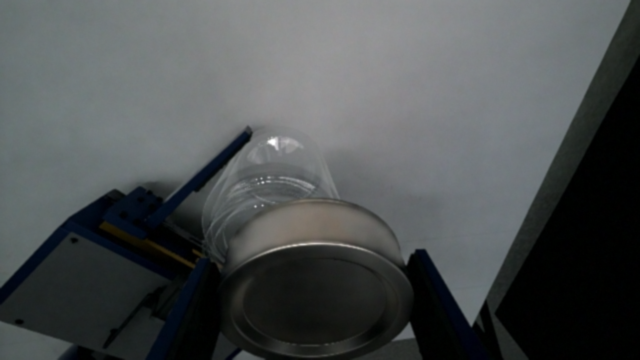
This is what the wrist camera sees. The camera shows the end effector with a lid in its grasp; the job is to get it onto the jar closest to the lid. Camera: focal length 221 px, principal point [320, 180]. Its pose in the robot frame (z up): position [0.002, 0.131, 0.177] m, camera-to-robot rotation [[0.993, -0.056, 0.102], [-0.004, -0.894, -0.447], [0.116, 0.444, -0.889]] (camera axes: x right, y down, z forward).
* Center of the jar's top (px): [273, 260]
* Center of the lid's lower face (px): [314, 268]
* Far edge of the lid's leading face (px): [312, 318]
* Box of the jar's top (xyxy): [201, 203, 340, 304]
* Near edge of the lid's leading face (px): [318, 196]
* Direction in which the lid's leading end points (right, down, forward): [-0.04, -0.48, 0.88]
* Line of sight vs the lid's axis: 50.3°
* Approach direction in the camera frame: [-0.12, -0.44, 0.89]
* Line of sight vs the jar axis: 46.2°
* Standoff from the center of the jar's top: 6.4 mm
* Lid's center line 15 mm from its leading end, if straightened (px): [318, 300]
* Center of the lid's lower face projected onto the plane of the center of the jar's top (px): [313, 257]
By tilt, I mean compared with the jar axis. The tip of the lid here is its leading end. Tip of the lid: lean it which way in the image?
Left
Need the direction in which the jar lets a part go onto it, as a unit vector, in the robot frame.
[0.00, 0.00, -1.00]
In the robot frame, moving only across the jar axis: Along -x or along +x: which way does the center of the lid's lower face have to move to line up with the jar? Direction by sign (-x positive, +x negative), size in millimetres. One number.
17.8
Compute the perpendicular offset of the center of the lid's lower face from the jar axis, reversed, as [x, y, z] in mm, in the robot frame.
[-17.8, 0.1, 0.0]
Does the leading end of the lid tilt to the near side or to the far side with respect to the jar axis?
Near side
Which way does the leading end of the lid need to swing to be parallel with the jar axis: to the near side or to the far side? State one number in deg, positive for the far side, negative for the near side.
2.1
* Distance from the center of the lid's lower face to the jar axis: 17.8 mm
